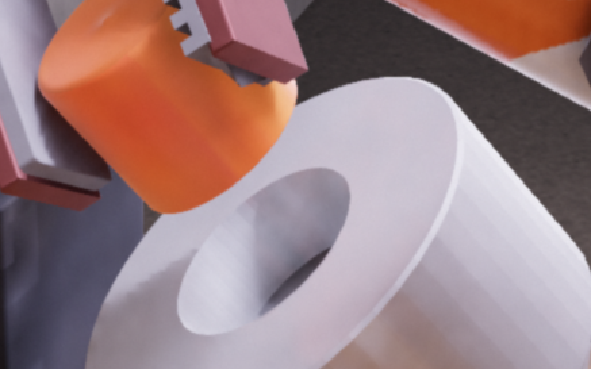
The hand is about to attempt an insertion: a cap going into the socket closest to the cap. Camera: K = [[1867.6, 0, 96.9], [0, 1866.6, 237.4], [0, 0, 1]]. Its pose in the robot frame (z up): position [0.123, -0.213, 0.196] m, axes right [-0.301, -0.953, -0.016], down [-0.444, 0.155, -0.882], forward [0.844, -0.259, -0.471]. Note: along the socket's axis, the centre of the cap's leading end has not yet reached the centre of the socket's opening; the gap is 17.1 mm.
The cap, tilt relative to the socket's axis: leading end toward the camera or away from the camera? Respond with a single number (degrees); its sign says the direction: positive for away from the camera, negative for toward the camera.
+1
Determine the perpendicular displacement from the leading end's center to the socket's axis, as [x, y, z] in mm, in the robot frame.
[-0.2, 5.0, -4.0]
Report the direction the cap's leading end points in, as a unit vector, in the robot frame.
[-0.12, -0.63, -0.77]
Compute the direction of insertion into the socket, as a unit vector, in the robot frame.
[-0.14, -0.62, -0.77]
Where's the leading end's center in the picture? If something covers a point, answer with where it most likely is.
(219, 140)
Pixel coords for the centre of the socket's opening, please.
(261, 249)
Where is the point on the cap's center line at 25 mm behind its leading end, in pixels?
(105, 19)
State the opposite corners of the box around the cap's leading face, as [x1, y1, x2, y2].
[145, 69, 297, 214]
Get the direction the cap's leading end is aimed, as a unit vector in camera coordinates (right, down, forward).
[0.65, 0.64, 0.42]
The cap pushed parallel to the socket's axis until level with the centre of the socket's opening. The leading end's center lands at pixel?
(293, 219)
